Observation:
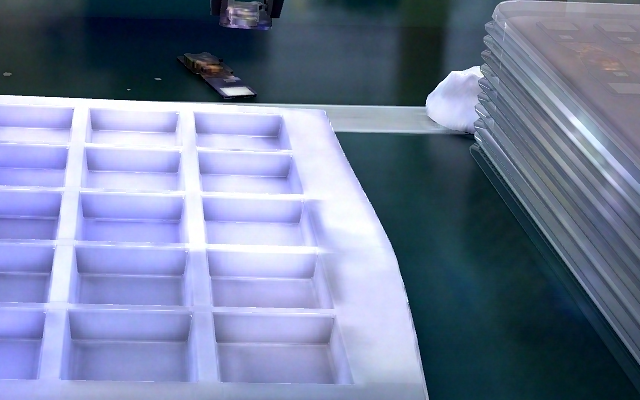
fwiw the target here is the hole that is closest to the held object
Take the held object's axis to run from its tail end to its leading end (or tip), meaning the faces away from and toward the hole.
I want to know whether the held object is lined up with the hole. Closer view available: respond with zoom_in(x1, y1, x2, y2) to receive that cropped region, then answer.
zoom_in(130, 0, 360, 230)
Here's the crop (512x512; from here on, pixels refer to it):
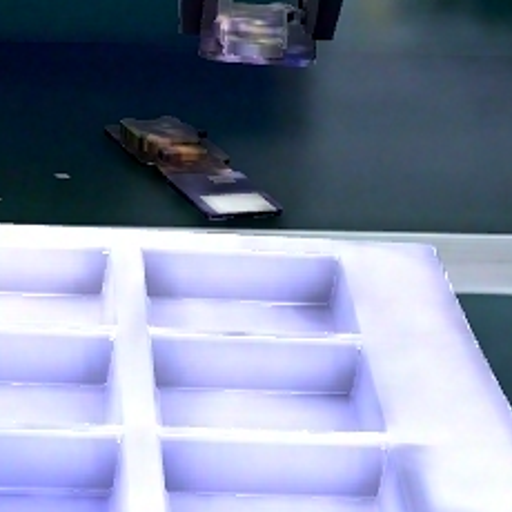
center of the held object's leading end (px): (257,38)
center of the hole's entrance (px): (247,288)
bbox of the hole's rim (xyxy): [140, 246, 360, 333]
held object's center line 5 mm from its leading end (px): (258,17)
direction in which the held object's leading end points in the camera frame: [-0.09, 0.92, 0.39]
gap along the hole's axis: 56 mm
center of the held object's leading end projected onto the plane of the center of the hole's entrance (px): (243,270)
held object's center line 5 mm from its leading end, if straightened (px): (258,17)
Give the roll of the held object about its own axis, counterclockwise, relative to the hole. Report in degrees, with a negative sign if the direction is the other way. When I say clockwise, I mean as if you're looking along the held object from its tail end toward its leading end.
-4
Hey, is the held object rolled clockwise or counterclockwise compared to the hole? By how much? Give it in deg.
4° clockwise
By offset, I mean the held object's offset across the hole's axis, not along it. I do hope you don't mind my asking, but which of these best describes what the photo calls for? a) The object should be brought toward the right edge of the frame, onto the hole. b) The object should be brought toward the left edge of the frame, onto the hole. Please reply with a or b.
a
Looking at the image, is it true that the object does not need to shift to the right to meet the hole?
No
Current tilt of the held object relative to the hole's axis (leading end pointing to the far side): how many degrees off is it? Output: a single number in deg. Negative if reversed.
1
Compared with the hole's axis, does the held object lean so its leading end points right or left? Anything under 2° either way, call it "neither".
neither
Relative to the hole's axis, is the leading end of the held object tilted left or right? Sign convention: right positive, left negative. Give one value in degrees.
-1
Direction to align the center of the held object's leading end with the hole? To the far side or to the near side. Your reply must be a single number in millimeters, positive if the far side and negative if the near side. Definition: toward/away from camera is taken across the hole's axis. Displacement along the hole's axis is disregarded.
-12
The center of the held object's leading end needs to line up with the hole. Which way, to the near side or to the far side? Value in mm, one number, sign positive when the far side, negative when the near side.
-12
